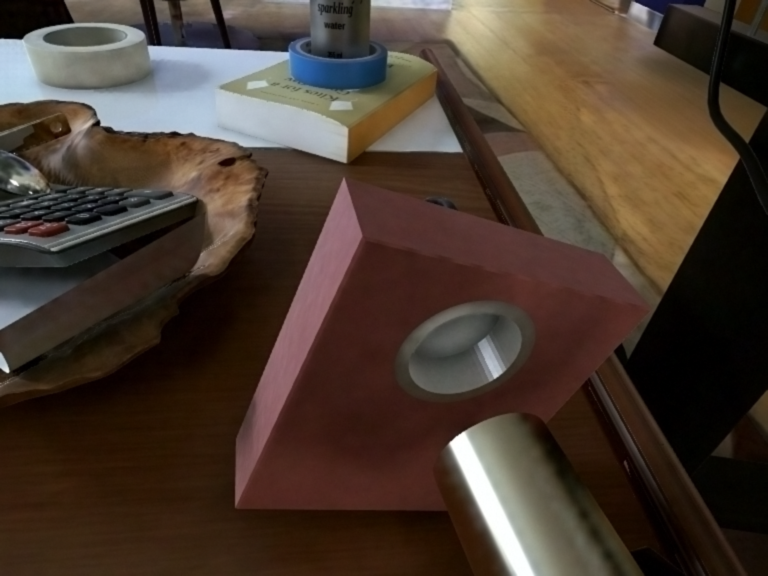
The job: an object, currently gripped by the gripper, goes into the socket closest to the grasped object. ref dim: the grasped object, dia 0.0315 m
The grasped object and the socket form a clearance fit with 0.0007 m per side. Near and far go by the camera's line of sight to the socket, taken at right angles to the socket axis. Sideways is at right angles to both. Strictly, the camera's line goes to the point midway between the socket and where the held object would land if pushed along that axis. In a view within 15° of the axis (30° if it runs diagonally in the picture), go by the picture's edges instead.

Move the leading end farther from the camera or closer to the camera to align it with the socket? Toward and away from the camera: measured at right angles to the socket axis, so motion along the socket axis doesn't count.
Closer

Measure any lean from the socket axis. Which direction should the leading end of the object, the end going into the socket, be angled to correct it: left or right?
right
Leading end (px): (490, 453)
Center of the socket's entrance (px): (465, 355)
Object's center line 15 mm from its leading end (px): (519, 507)
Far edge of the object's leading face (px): (501, 478)
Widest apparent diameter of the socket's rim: 118 px
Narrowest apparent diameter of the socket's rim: 73 px
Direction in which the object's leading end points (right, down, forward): [-0.29, -0.60, 0.74]

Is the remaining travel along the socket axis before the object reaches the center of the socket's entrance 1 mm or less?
No
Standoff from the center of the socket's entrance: 2.5 cm
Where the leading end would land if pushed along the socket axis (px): (460, 379)
